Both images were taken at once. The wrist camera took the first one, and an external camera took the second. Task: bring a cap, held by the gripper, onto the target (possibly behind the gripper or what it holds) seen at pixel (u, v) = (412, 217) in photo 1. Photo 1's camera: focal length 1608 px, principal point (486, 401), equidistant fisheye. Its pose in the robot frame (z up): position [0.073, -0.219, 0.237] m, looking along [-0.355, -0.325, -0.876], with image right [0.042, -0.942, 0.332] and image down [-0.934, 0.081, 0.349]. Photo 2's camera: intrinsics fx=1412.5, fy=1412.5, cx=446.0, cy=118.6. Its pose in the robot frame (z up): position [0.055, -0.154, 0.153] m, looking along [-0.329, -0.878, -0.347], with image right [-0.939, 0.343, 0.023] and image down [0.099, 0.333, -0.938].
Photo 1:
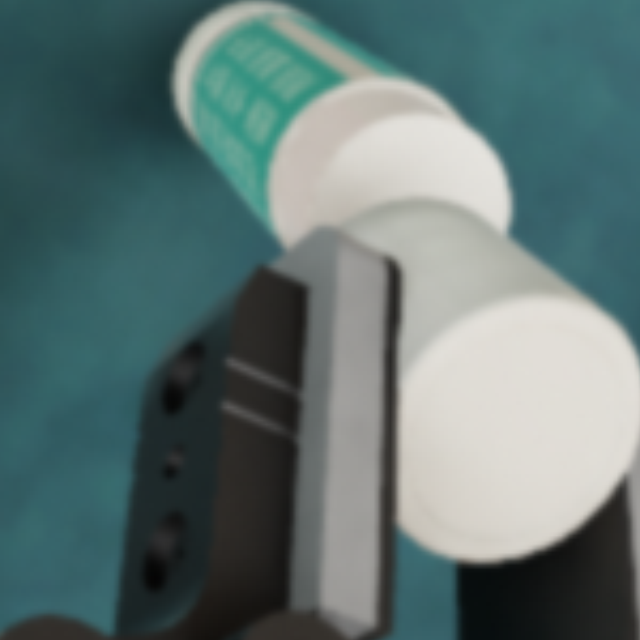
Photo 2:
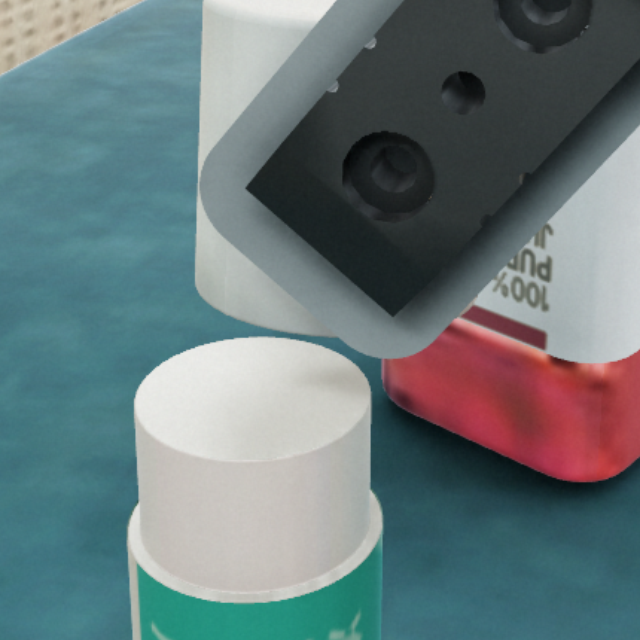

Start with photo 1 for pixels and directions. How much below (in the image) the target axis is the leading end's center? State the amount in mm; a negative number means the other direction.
+6.7
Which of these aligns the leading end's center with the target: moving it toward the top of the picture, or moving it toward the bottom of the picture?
Up
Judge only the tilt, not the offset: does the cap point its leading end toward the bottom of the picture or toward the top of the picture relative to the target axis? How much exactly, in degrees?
Up, 5°
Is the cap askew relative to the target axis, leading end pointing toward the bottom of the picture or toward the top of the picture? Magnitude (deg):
Up, 5°
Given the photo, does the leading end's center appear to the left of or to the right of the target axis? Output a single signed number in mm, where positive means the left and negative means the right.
+4.8
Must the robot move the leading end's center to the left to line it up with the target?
No
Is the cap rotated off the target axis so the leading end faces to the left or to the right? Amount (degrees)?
Left, 5°
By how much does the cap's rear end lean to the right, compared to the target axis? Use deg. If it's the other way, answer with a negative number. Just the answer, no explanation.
+5
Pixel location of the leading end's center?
(403, 319)
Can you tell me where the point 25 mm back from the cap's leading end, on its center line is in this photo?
(514, 430)
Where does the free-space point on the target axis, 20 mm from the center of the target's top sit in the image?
(474, 270)
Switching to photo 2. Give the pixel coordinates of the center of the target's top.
(253, 392)
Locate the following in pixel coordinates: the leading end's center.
(337, 284)
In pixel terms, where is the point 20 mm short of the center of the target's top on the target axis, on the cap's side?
(248, 196)
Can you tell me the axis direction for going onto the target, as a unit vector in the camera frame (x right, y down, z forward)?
[-0.02, 0.94, 0.35]
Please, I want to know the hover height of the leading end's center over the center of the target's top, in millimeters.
12.4 mm
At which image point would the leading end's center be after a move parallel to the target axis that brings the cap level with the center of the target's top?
(338, 404)
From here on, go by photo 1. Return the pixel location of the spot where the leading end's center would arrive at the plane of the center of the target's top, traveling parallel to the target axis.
(369, 283)
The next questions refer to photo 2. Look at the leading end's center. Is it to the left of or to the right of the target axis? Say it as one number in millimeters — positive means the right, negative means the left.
+7.8
